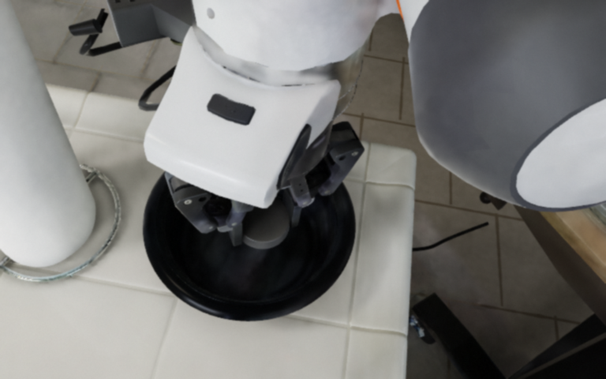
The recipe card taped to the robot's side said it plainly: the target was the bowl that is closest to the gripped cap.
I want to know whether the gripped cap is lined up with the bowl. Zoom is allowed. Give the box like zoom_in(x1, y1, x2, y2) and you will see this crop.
zoom_in(80, 19, 440, 379)
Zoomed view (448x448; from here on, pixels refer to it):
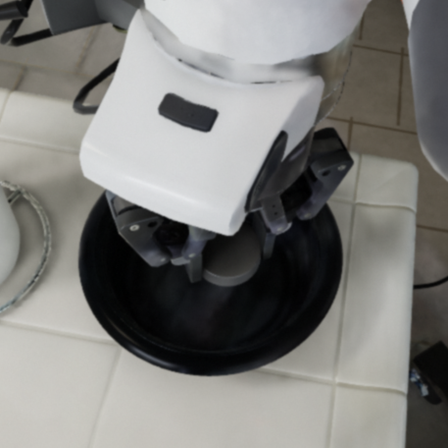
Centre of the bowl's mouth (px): [212, 242]
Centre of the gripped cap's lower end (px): [226, 256]
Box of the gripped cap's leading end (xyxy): [193, 227, 260, 286]
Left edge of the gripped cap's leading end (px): [193, 254]
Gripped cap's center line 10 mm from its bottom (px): [227, 249]
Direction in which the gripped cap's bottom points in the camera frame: [-0.10, 0.52, 0.85]
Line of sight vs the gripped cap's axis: 28°
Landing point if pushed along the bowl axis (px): [226, 258]
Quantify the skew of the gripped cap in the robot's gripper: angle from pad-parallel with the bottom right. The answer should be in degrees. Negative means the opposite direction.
0
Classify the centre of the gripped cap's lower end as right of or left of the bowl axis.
Right
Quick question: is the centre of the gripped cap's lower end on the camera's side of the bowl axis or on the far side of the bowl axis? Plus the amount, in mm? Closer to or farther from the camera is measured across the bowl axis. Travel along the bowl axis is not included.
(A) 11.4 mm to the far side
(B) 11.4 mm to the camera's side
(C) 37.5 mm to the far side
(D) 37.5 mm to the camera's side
B
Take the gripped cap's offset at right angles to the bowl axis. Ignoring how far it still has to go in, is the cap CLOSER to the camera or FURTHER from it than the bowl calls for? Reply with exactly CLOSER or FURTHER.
CLOSER
